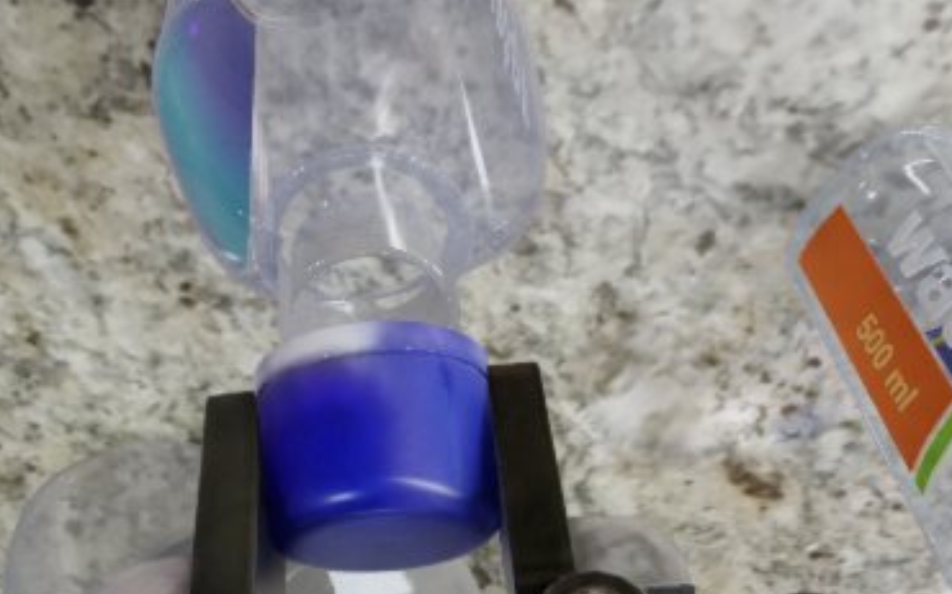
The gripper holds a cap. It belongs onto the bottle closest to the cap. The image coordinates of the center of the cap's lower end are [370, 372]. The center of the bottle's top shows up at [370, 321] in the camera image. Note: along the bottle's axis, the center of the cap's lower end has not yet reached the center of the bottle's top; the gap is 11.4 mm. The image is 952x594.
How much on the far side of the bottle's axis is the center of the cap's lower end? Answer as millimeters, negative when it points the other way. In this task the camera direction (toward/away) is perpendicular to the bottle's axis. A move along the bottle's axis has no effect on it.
-1
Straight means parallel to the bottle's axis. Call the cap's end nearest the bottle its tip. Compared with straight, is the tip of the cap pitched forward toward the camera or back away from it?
The tip is pitched forward toward the camera.
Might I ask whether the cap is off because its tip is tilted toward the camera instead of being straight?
Yes
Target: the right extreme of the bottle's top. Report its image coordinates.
[462, 313]
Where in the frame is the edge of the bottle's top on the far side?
[375, 391]
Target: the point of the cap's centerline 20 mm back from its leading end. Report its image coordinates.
[382, 518]
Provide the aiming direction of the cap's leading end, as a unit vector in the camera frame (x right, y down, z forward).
[-0.06, -0.89, 0.45]
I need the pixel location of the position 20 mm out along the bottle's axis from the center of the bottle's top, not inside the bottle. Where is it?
[378, 419]
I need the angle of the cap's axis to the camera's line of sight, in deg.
65.4°
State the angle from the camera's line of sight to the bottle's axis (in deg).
38.0°
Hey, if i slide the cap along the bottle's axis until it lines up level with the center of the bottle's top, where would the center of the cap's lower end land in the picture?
[366, 318]
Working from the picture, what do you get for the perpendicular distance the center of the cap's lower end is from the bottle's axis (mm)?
1 mm
